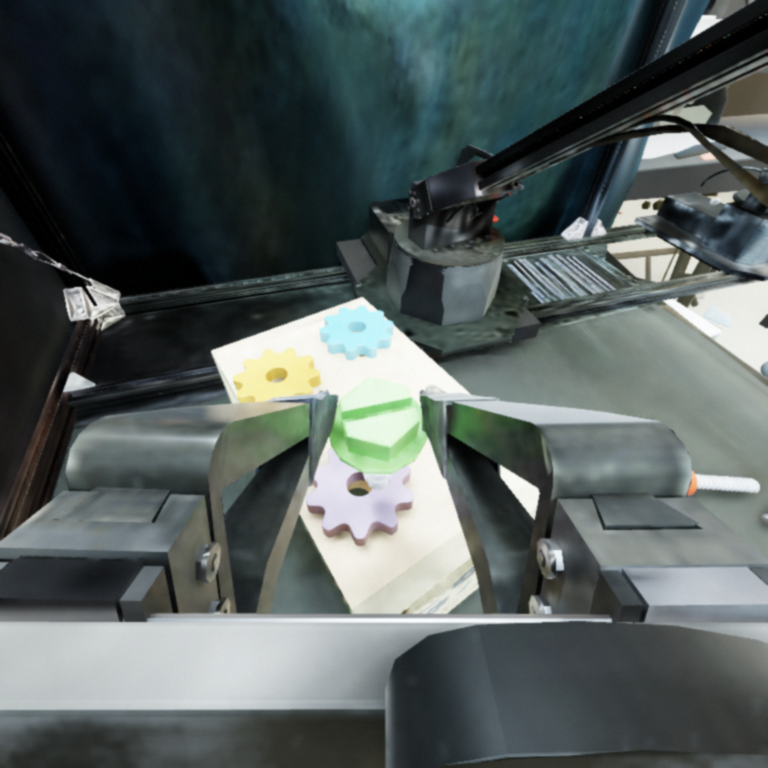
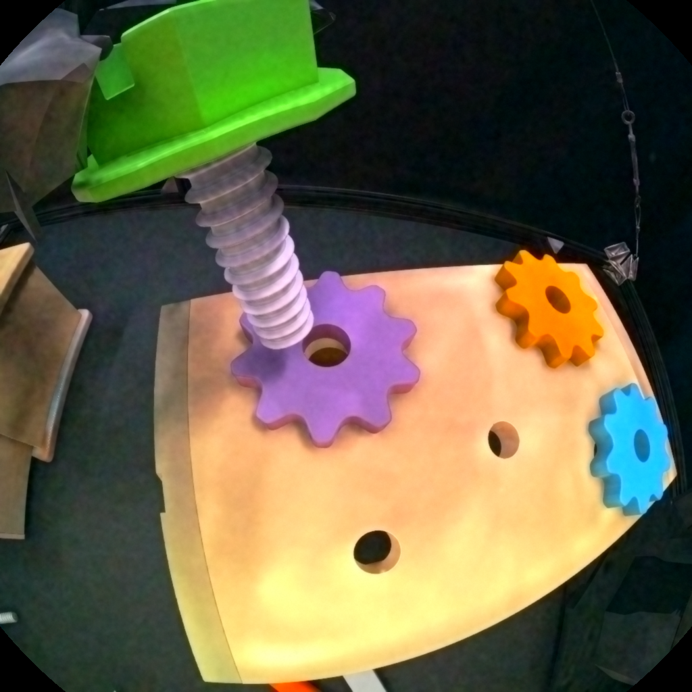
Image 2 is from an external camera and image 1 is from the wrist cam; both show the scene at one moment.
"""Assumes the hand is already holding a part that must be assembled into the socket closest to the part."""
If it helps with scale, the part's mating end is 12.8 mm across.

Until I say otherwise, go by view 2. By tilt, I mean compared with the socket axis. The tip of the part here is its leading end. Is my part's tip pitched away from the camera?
No.

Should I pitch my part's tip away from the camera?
Yes.

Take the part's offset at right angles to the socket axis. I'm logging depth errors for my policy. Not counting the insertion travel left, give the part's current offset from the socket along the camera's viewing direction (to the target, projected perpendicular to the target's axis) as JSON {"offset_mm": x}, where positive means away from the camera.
{"offset_mm": -4.9}

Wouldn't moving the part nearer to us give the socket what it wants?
No

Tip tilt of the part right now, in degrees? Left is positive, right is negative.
-8°

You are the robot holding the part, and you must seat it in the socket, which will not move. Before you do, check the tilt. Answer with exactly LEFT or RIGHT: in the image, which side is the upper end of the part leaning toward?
LEFT

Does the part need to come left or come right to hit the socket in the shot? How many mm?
Right, 10.1 mm

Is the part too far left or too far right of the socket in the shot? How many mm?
Left, 10.1 mm

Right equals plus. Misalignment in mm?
-10.1 mm
